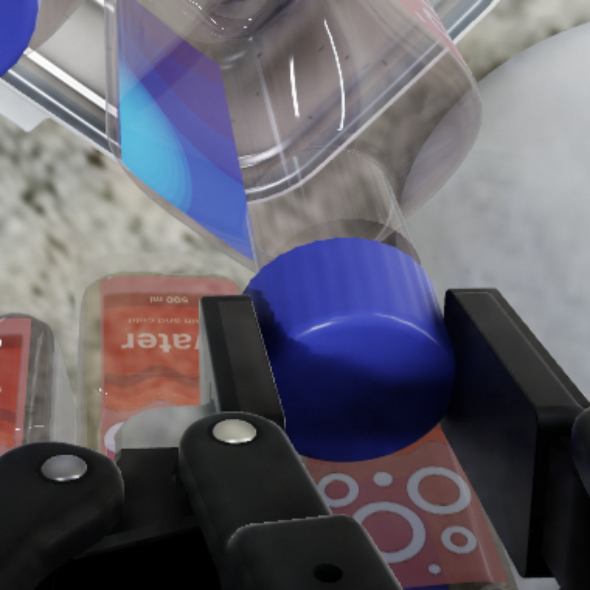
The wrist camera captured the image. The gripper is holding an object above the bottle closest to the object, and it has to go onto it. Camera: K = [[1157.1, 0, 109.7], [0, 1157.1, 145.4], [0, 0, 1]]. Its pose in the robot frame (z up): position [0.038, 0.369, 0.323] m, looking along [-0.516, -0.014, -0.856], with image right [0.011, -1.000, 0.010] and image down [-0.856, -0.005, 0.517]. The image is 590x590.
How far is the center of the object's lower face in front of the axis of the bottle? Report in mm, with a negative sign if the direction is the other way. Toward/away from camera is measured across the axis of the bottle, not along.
0
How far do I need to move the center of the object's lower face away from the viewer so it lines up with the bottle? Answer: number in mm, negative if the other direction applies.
0
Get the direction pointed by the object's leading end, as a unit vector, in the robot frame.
[0.04, -0.01, -1.00]
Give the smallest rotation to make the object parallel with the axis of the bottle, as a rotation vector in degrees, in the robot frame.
[0, 2, 0]
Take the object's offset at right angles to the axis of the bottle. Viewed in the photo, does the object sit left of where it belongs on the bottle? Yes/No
Yes
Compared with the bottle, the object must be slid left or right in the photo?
Right
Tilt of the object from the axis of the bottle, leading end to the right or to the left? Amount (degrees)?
right, 1.0°
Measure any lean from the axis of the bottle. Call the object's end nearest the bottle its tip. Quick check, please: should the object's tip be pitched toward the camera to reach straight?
No
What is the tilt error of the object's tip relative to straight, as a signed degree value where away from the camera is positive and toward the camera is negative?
-2.0°
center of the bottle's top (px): [340, 285]
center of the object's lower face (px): [335, 316]
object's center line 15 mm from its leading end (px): [352, 387]
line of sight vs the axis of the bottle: 39.5°
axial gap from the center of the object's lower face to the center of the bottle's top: 7 mm
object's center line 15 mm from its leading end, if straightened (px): [353, 384]
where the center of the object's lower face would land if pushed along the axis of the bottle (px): [328, 290]
